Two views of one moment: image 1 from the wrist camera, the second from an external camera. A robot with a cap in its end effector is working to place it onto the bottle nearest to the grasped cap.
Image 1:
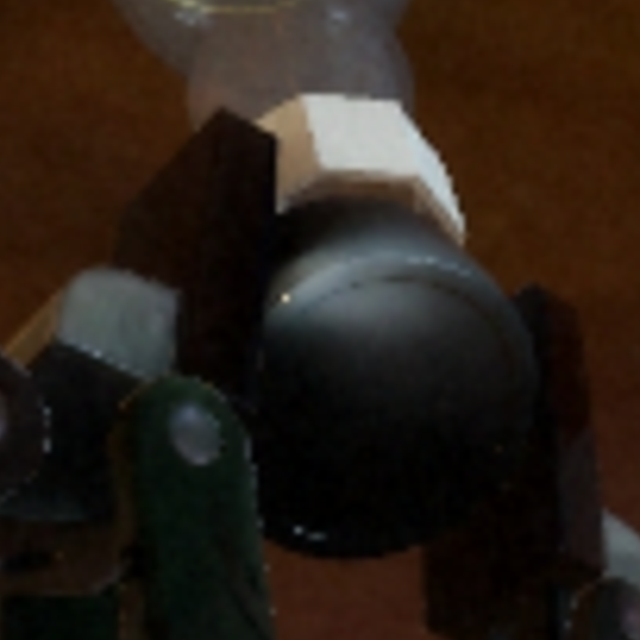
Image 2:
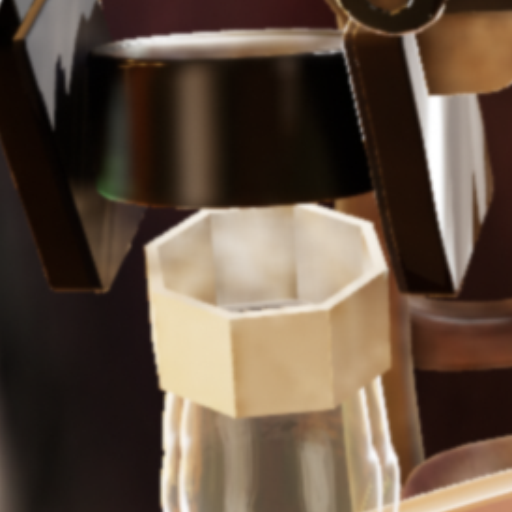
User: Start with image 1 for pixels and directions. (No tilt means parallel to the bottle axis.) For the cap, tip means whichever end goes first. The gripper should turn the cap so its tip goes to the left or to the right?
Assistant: So the tip goes to the right.

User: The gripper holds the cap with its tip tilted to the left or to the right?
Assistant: The tip is tilted to the left.

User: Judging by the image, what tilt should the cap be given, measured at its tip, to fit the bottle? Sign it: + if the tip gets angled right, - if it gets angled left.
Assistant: 9.6°

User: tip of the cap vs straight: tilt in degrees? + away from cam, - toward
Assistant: +15.9°

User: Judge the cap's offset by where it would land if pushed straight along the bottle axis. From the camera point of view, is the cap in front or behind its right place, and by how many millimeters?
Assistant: Behind, 0.9 mm

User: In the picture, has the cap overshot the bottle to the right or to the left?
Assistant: It has overshot to the left.

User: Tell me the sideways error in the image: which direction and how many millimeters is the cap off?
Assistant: Left, 2.9 mm

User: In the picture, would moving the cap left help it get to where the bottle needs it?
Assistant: No
